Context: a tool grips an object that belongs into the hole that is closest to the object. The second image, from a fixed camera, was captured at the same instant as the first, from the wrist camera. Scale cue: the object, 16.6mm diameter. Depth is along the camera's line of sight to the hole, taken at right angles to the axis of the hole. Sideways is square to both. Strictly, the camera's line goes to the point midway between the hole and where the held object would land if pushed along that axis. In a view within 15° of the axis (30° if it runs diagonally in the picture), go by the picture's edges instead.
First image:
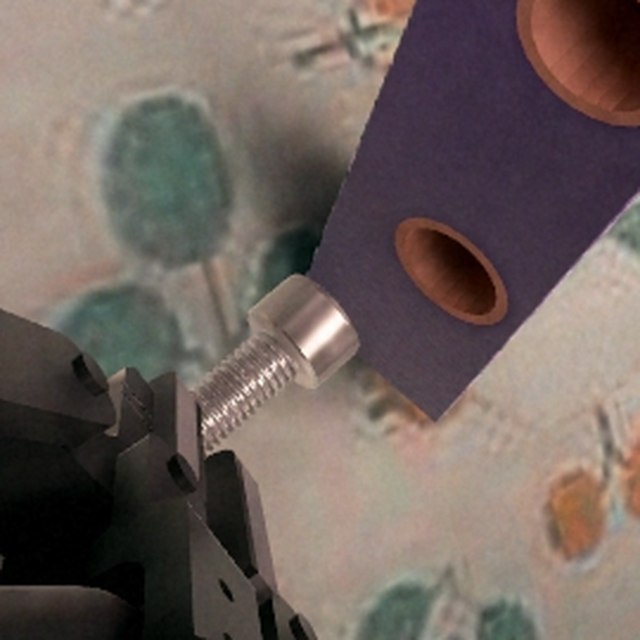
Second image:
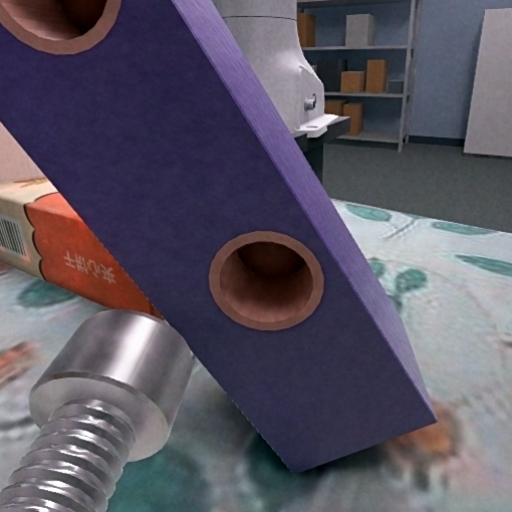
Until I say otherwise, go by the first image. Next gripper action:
Swing the object's back end 4 degrees to the right and 6 degrees toward the viewer, pivoting on its leading end. Move the object 10.6 mm to the right and 13.0 mm away from the viewer. Then slide it straight in.
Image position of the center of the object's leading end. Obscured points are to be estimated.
(325,311)
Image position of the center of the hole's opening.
(449,272)
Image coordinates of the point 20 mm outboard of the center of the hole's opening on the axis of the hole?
(381,344)
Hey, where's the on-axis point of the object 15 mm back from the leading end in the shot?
(259,369)
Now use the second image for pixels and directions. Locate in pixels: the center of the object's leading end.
(136,350)
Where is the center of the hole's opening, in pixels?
(266,283)
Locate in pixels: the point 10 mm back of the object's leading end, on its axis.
(98,421)
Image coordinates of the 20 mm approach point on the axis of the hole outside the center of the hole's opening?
(252,350)
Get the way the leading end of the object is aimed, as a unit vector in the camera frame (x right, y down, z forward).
[0.07, -0.44, 0.89]
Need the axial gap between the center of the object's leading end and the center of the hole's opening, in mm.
28.8
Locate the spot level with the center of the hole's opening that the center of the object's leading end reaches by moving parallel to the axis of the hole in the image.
(195,251)
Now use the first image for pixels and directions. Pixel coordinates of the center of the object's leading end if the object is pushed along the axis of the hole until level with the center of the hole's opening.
(432,204)
